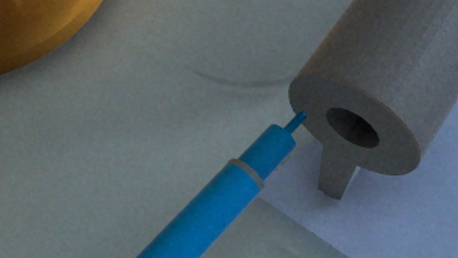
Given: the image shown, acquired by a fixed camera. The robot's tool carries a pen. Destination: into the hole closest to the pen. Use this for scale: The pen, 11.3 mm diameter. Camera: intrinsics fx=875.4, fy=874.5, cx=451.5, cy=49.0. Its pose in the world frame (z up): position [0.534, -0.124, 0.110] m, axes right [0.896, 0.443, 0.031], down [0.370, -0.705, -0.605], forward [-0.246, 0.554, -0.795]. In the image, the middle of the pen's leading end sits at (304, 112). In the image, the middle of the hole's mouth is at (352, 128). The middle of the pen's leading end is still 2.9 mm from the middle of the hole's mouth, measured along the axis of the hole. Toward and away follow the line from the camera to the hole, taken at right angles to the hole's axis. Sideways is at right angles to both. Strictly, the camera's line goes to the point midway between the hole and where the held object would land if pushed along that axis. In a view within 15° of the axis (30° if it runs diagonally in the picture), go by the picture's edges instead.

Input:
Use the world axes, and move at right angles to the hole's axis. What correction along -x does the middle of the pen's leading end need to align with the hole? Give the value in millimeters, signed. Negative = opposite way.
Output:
-12.9
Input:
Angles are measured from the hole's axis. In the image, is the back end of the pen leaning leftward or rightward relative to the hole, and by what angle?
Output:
Leftward, 7°
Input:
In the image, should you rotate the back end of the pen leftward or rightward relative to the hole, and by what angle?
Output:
Rightward, 7°
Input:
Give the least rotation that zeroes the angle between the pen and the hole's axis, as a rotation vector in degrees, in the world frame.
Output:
[3, 0, 6]
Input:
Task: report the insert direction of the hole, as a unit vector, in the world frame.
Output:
[0.00, 1.00, 0.00]
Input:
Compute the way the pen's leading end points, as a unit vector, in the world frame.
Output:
[0.11, 0.99, -0.05]
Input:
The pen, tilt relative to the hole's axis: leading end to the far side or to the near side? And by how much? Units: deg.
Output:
1° to the far side
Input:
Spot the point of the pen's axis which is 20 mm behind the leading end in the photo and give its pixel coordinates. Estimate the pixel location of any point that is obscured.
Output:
(255, 165)
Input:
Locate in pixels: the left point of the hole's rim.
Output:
(326, 110)
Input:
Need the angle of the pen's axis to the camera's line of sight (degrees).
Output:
65
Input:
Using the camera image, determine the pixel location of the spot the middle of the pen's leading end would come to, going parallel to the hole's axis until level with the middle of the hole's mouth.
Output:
(310, 104)
